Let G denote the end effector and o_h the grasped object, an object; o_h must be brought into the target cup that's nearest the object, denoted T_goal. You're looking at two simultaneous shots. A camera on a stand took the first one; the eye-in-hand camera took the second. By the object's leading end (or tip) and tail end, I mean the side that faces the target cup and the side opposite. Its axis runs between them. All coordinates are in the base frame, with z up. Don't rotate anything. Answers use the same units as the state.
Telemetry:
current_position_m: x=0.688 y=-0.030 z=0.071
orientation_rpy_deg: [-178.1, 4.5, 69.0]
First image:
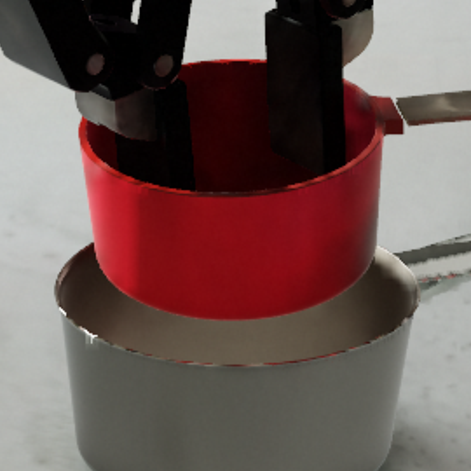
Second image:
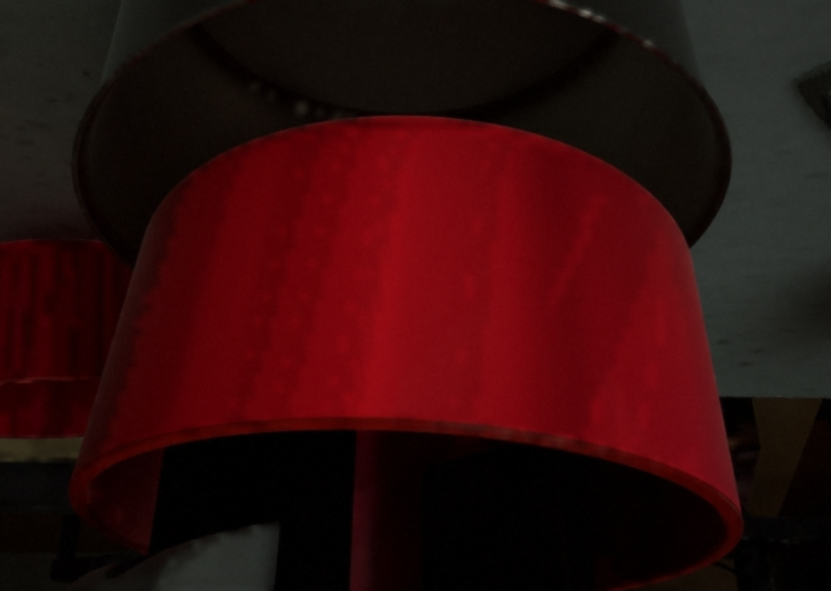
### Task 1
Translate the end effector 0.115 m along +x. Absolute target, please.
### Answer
x=0.803 y=-0.030 z=0.071

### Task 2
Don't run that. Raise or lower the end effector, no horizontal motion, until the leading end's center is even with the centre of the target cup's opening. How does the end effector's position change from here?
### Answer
x=0.000 y=0.000 z=-0.008

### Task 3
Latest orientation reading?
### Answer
[-178.1, 4.5, 69.0]
